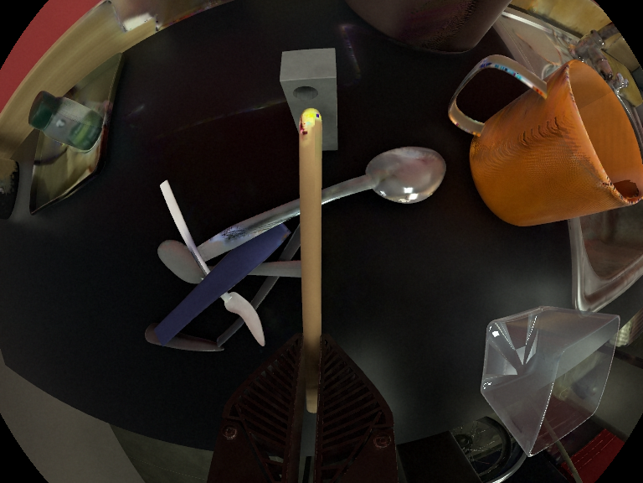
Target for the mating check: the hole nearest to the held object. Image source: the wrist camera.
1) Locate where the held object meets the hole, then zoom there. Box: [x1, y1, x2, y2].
[240, 60, 390, 210]
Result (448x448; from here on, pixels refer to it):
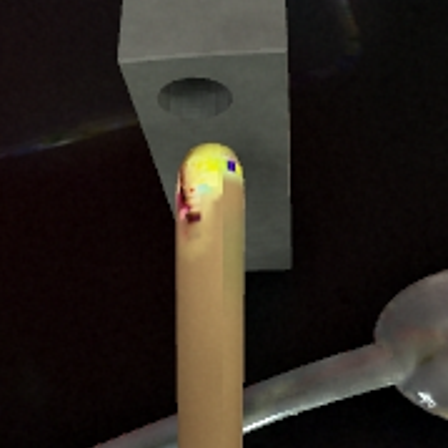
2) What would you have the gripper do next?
Tilt the held object's rear end 3 degrees closer to the camera, pivoting on its leading end. Move the held object 0.24 cm left and 0.46 cm closer to the camera. Then slide it straight in.
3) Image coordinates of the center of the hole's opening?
(194, 99)
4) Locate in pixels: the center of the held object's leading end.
(210, 146)
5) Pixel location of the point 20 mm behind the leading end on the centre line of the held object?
(210, 274)
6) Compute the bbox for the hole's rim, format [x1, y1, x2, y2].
[156, 77, 232, 119]
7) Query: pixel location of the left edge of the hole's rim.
(156, 99)
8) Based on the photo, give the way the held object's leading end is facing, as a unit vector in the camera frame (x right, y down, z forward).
[-0.01, -1.00, -0.04]
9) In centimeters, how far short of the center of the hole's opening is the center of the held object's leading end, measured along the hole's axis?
0.55 cm
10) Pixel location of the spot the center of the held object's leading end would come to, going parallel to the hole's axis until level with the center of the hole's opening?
(211, 116)
